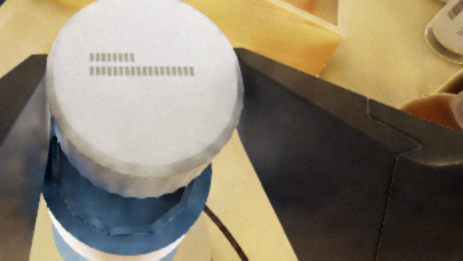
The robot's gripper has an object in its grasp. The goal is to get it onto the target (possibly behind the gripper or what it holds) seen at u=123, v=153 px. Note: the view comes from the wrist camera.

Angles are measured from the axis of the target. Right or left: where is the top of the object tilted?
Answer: right
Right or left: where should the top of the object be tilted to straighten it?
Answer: left
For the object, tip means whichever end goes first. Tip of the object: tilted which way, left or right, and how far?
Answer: 2° to the left
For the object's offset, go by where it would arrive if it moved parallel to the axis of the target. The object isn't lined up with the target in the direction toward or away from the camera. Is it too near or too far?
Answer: Too far
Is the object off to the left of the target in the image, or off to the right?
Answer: It's off to the right.
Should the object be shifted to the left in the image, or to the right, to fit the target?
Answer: It should be shifted to the left.
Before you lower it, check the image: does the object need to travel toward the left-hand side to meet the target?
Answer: Yes
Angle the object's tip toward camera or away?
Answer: toward
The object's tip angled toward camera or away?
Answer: away
